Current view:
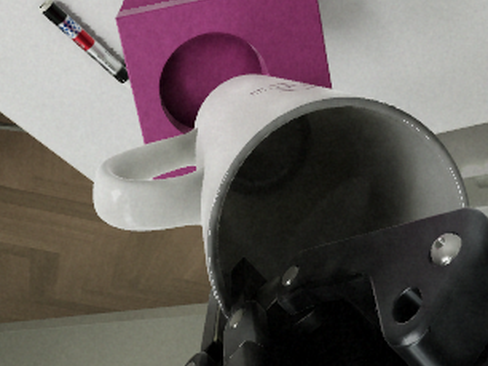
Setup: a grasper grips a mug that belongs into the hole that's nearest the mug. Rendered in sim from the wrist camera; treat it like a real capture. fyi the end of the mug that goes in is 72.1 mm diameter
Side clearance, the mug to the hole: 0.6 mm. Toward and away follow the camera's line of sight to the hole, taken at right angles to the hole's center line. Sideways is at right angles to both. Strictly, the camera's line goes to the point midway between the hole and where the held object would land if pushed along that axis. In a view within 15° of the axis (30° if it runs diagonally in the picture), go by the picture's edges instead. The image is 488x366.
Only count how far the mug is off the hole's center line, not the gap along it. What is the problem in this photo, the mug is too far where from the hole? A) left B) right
B

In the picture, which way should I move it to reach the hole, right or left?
left

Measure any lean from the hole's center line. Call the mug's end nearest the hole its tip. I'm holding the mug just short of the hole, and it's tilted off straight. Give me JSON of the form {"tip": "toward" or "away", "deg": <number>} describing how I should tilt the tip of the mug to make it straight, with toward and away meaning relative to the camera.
{"tip": "toward", "deg": 7}

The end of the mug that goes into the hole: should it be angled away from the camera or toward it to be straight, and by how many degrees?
Toward the camera, 7°

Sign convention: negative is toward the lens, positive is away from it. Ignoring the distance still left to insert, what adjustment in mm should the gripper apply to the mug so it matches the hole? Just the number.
-25.4

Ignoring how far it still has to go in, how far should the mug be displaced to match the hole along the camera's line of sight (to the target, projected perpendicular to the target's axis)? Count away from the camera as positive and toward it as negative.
-25.4 mm

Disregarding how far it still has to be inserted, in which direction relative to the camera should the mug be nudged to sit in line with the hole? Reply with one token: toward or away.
toward
